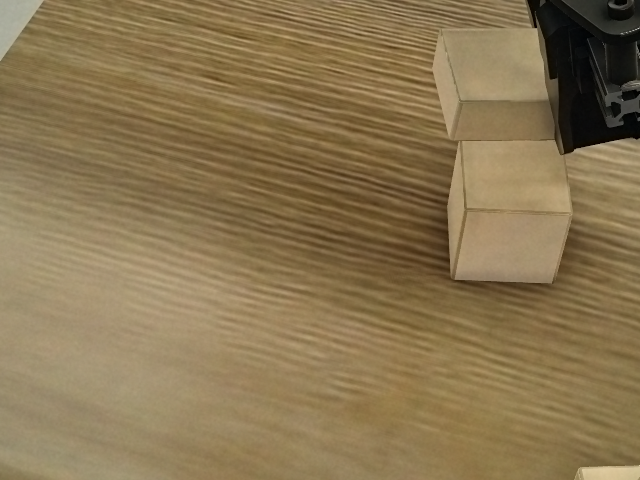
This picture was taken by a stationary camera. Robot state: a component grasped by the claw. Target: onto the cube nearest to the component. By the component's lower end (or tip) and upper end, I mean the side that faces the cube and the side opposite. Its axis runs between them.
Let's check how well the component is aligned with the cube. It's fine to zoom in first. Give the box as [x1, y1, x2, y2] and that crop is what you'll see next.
[340, 0, 640, 300]
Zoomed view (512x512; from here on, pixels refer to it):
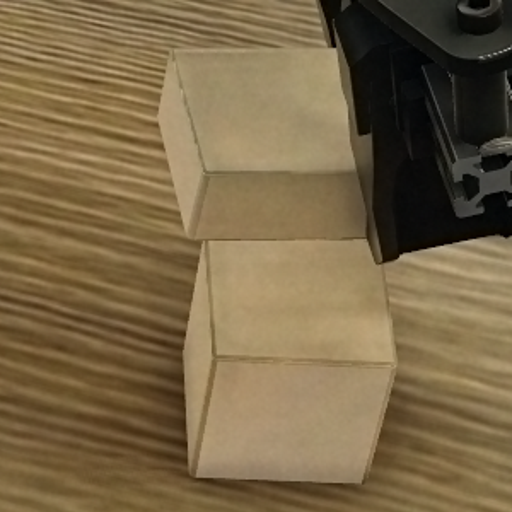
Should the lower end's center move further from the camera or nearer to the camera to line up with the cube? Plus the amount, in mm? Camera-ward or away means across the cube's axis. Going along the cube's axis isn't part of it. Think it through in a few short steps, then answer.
Lower end at (361, 175), cube at (298, 296)
Gap along the axis ≈ 26.5 mm
Pushed straight on, it lands at (332, 294)
Its miss has a component of 9.8 px further from the camera
Scale that way ≈ 4.29 px/mm
Offset = 9.8 / 4.29 = 2.3 mm
So: nearer, 2.3 mm
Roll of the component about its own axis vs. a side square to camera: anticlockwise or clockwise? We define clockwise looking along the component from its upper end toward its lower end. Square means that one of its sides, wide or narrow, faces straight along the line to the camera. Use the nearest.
anticlockwise
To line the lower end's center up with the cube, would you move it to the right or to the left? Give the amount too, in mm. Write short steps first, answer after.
Lower end at (361, 175), cube at (298, 296)
Gap along the axis ≈ 26.5 mm
Pushed straight on, it lands at (332, 294)
Its miss has a component of 32.6 px to the right
Scale that way ≈ 6.14 px/mm
Offset = 32.6 / 6.14 = 5.3 mm
So: left, 5.3 mm
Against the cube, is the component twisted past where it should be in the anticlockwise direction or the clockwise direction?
anticlockwise
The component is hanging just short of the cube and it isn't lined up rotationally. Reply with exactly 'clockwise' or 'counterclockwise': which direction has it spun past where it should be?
counterclockwise
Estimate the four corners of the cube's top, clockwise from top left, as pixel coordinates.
(201, 229), (382, 237), (401, 366), (210, 358)
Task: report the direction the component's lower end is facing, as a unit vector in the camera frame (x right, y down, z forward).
[-0.09, 0.66, 0.75]
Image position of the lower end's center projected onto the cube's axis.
(325, 178)
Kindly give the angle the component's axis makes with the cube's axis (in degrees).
3°
